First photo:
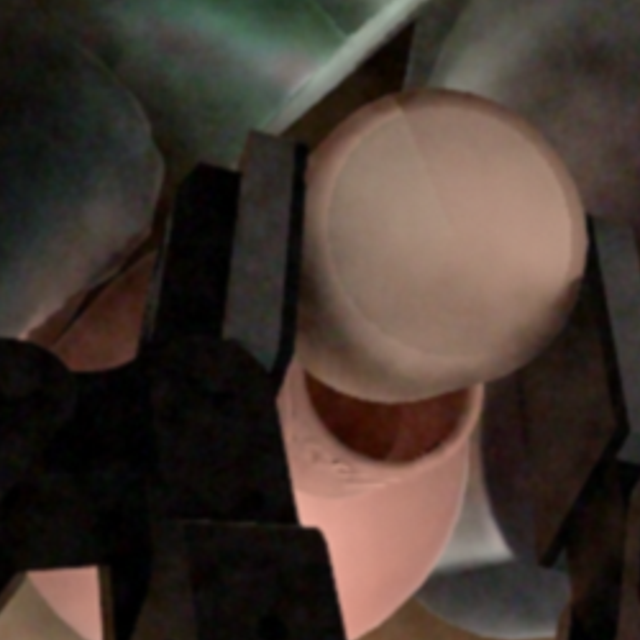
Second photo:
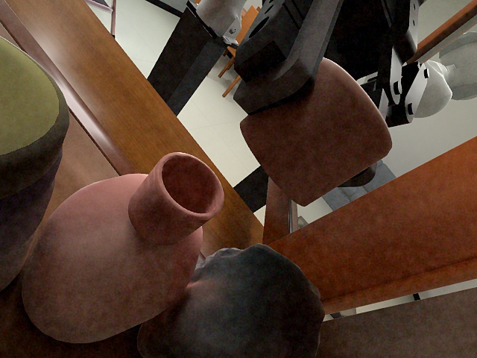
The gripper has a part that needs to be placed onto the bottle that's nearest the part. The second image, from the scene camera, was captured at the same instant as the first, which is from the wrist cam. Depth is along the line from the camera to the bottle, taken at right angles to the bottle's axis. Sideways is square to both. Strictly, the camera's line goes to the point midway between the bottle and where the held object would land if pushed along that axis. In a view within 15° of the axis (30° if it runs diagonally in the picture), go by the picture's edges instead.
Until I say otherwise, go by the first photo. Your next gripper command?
Swing the part's back end 10° away from the viewer, pivoting on its leading end. Shift the part 11.7 mm toward the bottom of the picture and 6.5 mm away from the viewer. Then slide it straight on.
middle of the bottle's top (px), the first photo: [388, 370]
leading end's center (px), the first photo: [389, 267]
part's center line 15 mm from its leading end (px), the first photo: [420, 248]
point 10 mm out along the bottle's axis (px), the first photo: [415, 356]
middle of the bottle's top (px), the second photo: [193, 183]
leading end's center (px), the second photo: [275, 162]
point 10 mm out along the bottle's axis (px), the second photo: [208, 168]
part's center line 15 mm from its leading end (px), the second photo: [315, 131]
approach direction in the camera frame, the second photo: [-0.66, 0.54, 0.53]
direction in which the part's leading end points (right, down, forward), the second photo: [-0.73, 0.57, 0.37]
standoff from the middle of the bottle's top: 29.8 mm
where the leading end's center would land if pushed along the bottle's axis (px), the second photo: [219, 205]
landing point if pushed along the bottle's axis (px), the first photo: [310, 319]
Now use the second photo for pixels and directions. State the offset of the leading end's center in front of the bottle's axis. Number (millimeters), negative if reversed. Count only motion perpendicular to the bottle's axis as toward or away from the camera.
-2.6
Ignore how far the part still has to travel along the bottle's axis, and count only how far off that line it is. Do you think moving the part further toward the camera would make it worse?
No
